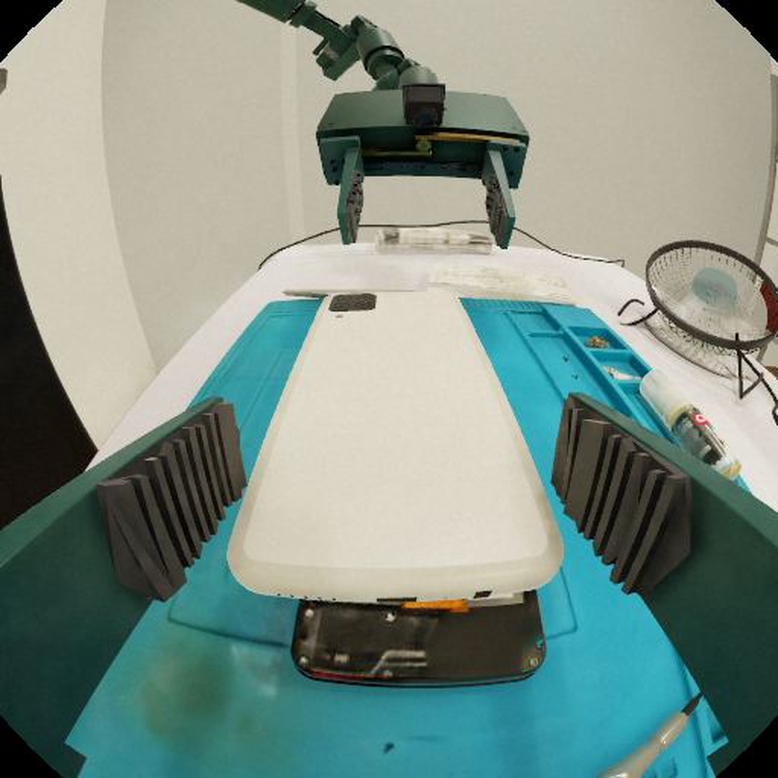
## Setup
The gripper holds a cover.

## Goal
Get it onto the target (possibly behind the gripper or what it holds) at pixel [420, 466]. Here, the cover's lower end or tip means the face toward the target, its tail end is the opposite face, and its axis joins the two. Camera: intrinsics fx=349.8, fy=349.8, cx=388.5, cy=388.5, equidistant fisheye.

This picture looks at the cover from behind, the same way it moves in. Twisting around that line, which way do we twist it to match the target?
Clockwise.
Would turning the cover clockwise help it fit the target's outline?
Yes.
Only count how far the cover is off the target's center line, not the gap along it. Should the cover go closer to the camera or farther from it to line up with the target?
Closer
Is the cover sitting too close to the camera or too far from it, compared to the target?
Too far
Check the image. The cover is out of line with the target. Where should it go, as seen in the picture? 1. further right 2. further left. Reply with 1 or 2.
1
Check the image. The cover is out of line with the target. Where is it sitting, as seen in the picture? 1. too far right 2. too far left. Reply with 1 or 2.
2
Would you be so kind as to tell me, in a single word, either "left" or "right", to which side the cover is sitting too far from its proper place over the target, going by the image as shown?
left
